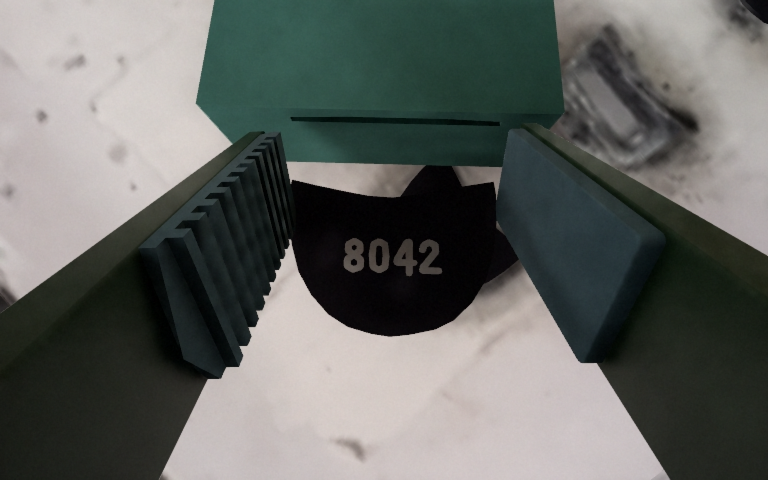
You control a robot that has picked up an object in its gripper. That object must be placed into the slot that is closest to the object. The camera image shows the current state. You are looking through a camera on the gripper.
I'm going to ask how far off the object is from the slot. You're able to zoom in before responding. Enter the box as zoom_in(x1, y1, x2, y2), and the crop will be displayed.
zoom_in(230, 0, 620, 390)
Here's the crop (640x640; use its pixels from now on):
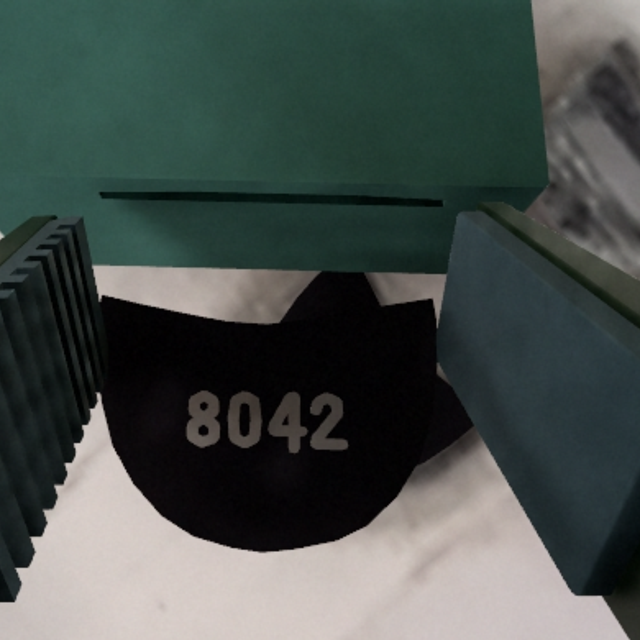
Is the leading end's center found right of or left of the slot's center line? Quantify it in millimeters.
left, 0.3 mm
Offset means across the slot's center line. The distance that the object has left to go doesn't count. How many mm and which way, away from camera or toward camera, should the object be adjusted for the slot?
4.3 mm toward the camera.
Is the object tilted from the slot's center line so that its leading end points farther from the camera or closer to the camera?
closer
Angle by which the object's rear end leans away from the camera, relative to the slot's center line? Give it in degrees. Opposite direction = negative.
8.9
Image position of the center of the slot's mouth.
(271,198)
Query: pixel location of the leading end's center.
(266,294)
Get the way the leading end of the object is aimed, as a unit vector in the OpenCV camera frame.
[0.03, -1.00, 0.07]
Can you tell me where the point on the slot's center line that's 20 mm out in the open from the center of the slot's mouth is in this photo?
(268,318)
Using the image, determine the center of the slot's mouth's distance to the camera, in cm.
9.1 cm
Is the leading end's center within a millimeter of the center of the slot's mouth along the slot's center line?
no
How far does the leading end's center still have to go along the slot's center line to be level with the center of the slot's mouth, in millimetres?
14.4 mm
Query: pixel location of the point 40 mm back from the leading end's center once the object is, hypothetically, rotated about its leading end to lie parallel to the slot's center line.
(259,556)
